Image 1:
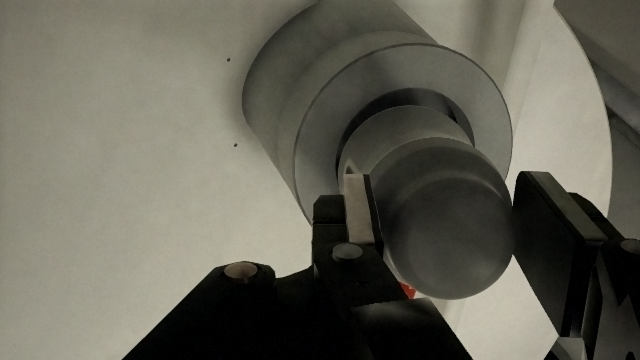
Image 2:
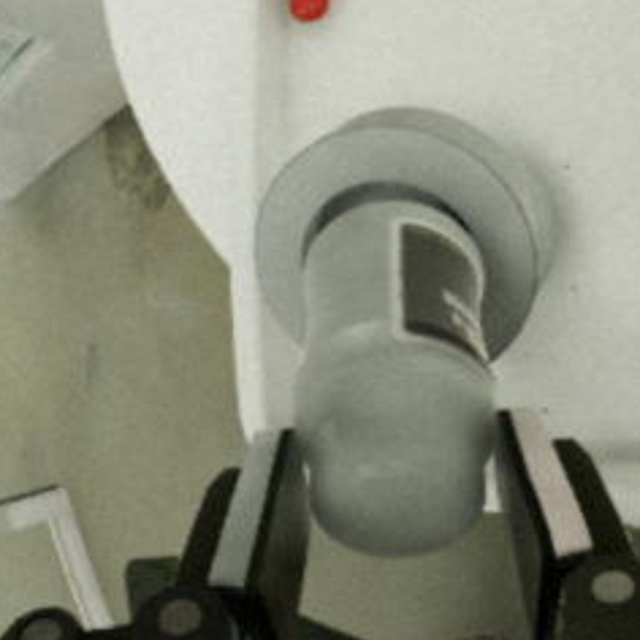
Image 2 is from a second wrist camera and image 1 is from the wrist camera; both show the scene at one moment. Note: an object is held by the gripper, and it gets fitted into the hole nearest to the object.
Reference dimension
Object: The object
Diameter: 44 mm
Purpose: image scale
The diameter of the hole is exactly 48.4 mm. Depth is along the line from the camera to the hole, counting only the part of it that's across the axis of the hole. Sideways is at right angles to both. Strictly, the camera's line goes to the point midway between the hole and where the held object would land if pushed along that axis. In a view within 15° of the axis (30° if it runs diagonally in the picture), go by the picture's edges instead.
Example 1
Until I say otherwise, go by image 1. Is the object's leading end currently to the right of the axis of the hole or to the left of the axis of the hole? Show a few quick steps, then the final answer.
Leading end at [407, 174], hole at [406, 160]
Gap along the axis ≈ 9.2 mm
Pushed straight in, it lands at [397, 165]
Its miss has a component of 8.9 px left
Scale that way ≈ 2.89 px/mm
Offset = 8.9 / 2.89 = 3.1 mm
=> Left
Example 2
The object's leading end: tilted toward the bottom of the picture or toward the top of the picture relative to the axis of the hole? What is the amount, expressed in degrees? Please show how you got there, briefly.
Leading end at [407, 174]
50 mm back along its center line: [437, 218]
If it were straight, that would be at [475, 239]
The difference has a component of 22.4 px toward the top of the picture
At about 3.69 px/mm, that's 22.4 / 3.69 = 6.1 mm
Its rear end leans asin(6.1 / 50) = 7° that way, so its leading end points toward the bottom of the picture
=> Down, 7°
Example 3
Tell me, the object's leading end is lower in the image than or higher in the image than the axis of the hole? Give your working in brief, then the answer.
Leading end at [407, 174], hole at [406, 160]
Gap along the axis ≈ 9.2 mm
Pushed straight in, it lands at [397, 165]
Its miss has a component of 4.3 px toward the bottom of the picture
Scale that way ≈ 2.89 px/mm
Offset = 4.3 / 2.89 = 1.5 mm
=> Lower
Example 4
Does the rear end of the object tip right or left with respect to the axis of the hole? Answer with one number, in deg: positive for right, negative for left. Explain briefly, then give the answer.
Leading end at [407, 174]
50 mm back along its center line: [437, 218]
If it were straight, that would be at [475, 239]
The difference has a component of 37.6 px left
At about 3.76 px/mm, that's 37.6 / 3.76 = 10.0 mm
Its rear end leans asin(10.0 / 50) = 12° that way, so its leading end points right
=> -12
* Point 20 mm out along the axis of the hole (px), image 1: [429, 180]
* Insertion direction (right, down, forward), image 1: [-0.23, -0.33, 0.91]
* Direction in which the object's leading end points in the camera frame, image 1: [-0.03, -0.23, 0.97]
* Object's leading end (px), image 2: [393, 280]
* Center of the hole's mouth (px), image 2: [389, 270]
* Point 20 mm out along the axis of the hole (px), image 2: [371, 306]
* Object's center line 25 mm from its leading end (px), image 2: [394, 343]
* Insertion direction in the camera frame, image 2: [0.14, -0.42, 0.90]
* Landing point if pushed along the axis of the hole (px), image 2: [400, 265]
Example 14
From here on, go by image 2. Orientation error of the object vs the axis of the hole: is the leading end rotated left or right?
Left
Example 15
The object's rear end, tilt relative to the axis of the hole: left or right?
Right
